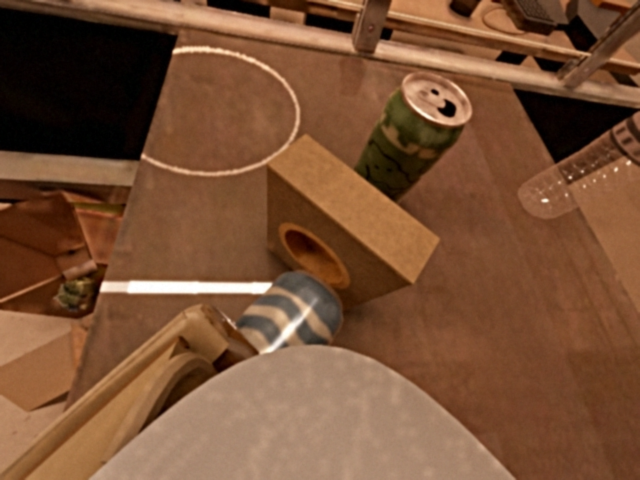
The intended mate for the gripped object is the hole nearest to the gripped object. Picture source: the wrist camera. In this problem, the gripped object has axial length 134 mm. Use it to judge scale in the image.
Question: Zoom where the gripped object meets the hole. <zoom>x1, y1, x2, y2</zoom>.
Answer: <zoom>230, 150, 430, 350</zoom>
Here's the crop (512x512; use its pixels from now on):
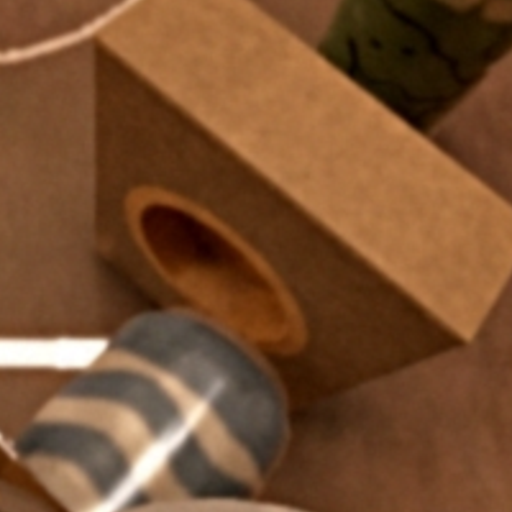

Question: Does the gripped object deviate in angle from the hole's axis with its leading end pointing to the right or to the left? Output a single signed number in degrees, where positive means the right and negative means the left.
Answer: 0

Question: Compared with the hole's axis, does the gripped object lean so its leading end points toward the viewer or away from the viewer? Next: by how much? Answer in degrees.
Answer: Away, 8 deg

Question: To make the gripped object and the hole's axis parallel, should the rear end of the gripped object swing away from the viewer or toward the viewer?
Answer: Away

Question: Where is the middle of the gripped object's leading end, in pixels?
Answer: (223, 362)

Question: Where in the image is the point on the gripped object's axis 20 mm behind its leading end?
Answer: (177, 420)

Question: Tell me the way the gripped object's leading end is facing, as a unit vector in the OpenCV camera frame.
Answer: [0.58, -0.61, 0.55]

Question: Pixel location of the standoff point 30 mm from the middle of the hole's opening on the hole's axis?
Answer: (138, 354)

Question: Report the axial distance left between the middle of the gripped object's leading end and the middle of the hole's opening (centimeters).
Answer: 1.66 cm

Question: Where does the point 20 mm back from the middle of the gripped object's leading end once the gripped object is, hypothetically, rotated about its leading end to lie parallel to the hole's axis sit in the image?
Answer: (174, 421)

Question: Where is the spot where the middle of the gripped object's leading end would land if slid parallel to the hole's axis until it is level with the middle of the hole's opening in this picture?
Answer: (259, 318)

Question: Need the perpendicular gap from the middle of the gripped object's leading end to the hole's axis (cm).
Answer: 1.86 cm
